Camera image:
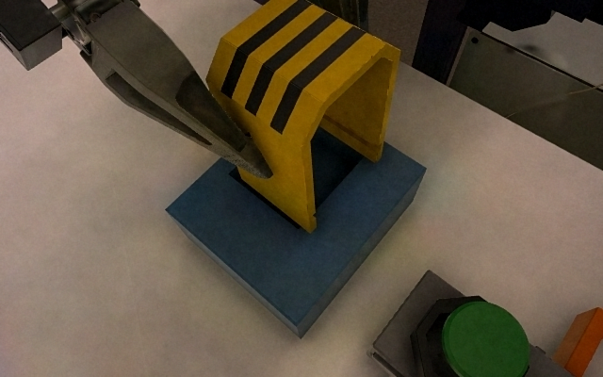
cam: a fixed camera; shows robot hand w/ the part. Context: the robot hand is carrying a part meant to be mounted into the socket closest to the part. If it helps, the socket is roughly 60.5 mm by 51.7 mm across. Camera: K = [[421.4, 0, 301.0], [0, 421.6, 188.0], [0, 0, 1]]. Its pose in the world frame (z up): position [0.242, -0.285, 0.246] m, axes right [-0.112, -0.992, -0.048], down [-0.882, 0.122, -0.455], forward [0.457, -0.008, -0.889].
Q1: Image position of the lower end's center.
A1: [311, 168]
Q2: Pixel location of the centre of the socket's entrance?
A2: [298, 162]
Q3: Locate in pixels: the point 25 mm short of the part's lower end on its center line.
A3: [309, 141]
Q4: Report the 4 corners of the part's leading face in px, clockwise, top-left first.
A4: [241, 178], [312, 112], [381, 157], [310, 233]
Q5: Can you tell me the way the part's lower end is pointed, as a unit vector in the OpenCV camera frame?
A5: [0.06, 0.49, 0.87]
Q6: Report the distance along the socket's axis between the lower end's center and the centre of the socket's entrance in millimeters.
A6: 2.9 mm
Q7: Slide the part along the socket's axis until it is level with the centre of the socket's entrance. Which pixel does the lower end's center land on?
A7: [311, 170]
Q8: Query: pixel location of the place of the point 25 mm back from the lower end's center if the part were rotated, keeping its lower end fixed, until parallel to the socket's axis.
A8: [309, 143]
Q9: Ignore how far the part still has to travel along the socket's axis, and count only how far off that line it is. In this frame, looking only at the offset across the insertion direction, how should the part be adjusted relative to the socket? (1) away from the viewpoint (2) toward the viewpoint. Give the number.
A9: 1
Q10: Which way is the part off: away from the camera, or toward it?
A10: toward
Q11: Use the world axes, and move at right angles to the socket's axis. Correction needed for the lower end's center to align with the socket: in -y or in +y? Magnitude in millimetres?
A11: 6.4 mm +y
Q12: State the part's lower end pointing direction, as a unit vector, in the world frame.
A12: [-0.04, -0.01, -1.00]
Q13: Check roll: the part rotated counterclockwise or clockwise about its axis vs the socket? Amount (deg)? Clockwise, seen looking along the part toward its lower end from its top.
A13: 1° clockwise
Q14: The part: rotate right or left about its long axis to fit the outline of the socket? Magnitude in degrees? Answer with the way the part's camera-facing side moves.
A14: 1° right
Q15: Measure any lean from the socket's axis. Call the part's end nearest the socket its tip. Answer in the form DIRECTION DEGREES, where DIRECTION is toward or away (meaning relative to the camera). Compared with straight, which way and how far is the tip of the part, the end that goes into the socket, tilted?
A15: toward 2
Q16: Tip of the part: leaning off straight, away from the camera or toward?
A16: Toward
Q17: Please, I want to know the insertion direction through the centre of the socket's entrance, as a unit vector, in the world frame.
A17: [0.00, 0.00, -1.00]
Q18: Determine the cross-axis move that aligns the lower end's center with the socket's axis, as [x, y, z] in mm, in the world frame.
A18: [6.1, 6.4, 0.0]
